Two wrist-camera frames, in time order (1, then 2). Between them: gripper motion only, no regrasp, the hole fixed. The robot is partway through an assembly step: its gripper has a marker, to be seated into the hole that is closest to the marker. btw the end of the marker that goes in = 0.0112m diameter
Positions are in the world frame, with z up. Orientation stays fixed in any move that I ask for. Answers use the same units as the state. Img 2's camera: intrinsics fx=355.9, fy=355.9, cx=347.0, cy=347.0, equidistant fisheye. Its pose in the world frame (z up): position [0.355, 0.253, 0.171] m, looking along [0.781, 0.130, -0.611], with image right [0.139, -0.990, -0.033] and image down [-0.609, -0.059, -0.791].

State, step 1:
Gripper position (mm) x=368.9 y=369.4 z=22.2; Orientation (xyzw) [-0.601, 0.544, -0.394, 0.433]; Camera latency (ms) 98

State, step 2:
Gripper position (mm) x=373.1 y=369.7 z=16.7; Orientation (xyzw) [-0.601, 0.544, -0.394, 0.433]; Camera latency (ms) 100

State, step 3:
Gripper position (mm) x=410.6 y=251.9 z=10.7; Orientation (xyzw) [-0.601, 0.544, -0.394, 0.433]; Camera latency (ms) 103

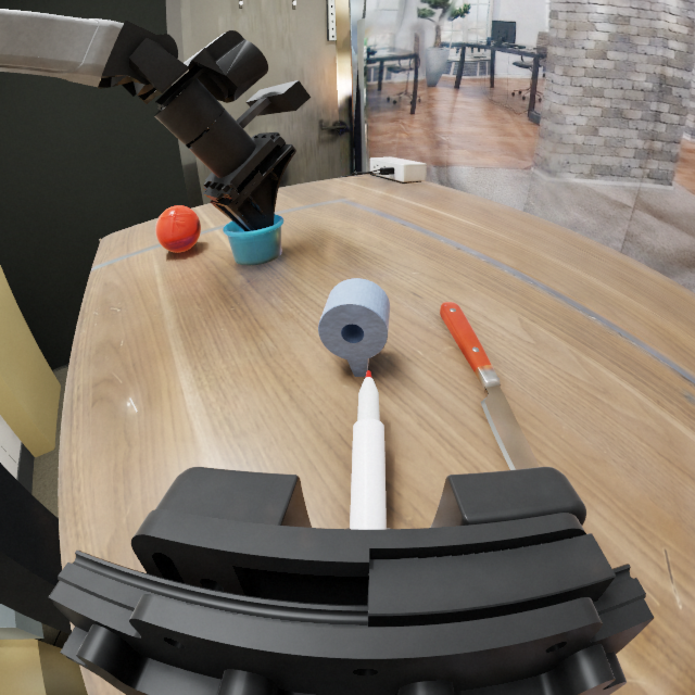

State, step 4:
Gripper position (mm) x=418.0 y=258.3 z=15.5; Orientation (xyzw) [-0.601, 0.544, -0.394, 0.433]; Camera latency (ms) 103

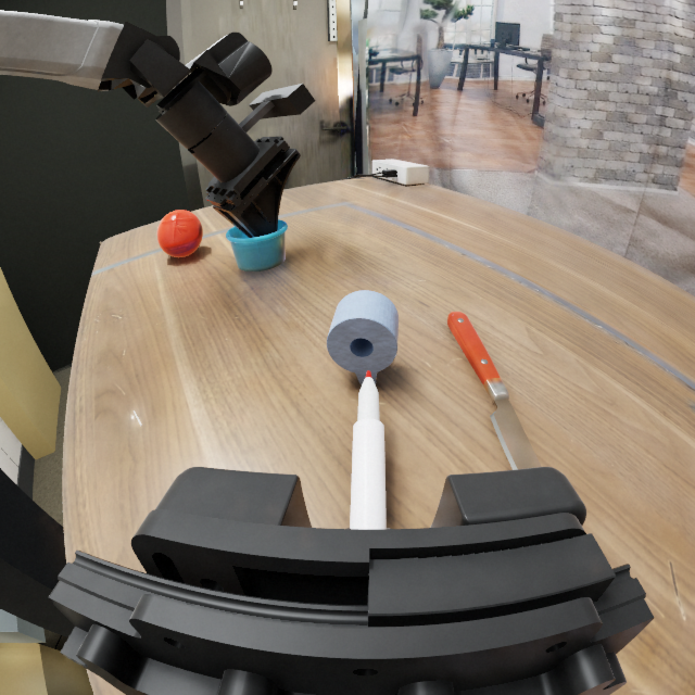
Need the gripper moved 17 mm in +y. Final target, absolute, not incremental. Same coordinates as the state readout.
x=418.0 y=275.3 z=15.5

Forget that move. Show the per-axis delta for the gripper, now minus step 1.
x=49.1 y=-111.1 z=-6.7

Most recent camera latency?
103 ms
